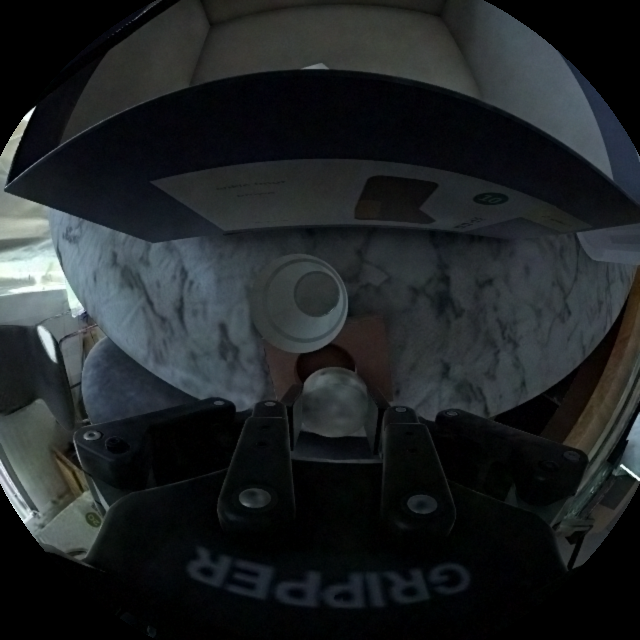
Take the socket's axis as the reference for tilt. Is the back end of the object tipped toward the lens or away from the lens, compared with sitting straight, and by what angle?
Away from the lens, 11°
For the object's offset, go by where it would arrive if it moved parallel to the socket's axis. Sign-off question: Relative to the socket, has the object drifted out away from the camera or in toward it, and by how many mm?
Out away from the camera, 8.3 mm
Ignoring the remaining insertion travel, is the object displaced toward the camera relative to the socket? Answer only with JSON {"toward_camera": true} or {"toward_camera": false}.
{"toward_camera": false}
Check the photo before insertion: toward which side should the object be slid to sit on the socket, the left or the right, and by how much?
The left, 6.4 mm
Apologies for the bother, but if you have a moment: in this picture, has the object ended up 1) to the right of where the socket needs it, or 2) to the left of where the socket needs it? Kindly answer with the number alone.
1
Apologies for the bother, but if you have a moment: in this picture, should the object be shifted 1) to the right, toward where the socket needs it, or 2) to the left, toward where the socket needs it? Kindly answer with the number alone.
2
